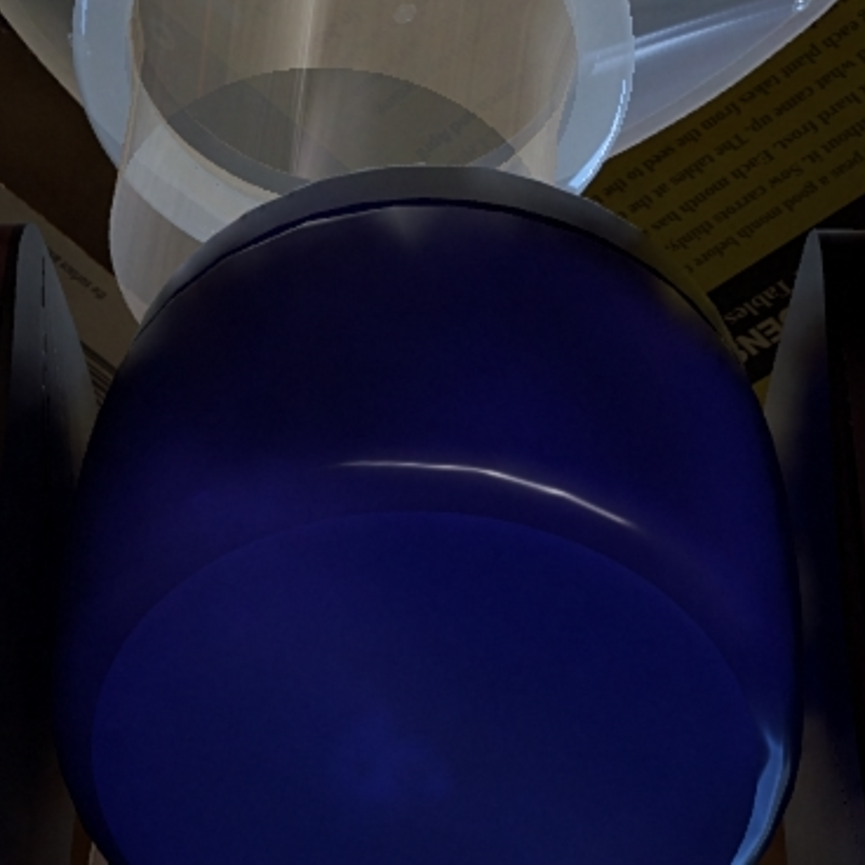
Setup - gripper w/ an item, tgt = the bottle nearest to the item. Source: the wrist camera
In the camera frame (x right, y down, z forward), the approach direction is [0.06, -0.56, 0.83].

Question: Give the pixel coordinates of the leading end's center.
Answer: (433, 430)
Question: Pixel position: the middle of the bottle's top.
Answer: (330, 255)
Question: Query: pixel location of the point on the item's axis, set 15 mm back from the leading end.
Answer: (426, 647)
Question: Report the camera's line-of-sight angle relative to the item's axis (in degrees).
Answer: 36
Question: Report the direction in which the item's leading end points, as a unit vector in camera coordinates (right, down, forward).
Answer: [0.05, -0.45, 0.89]
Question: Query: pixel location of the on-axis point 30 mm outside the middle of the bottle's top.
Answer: (279, 730)
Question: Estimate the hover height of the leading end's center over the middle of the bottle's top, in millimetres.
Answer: 10.1
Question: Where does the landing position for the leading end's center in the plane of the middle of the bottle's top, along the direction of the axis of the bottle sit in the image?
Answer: (437, 297)
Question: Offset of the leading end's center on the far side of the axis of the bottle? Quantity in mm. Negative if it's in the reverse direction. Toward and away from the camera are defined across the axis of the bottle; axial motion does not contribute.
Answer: 2.2
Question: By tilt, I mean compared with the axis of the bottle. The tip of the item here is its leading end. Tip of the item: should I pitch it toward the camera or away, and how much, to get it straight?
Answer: Toward, 7°
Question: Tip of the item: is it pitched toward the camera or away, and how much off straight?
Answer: Away, 7°
